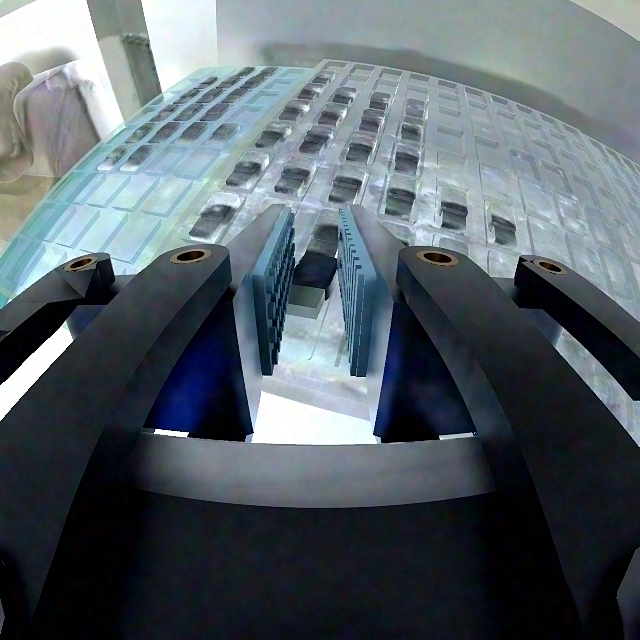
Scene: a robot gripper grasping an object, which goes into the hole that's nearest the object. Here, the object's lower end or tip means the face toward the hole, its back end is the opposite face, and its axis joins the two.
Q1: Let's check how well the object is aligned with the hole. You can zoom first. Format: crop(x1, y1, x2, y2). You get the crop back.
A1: crop(240, 200, 420, 380)
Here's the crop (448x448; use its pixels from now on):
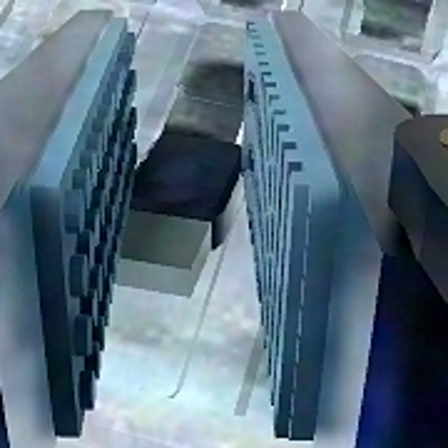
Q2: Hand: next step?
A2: Swing the object's back end 20° toward the camera, pivoting on its lower end. Move the object 4.5 mm left and 2.1 mm toward the camera. Then guide it straight in.
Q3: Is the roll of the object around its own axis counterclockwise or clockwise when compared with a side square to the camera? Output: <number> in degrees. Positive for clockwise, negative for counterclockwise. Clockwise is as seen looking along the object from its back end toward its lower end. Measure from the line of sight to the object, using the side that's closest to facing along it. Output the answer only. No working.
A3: 17
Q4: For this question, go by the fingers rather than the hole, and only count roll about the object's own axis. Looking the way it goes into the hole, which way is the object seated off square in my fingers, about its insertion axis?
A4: Clockwise
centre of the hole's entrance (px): (147, 274)
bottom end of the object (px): (176, 231)
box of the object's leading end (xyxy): [103, 172, 246, 306]
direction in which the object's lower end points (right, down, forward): [0.00, 0.75, 0.66]
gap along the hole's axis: 7.7 mm
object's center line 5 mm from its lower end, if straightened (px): (176, 210)
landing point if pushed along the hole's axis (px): (177, 260)
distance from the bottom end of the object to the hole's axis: 5.0 mm
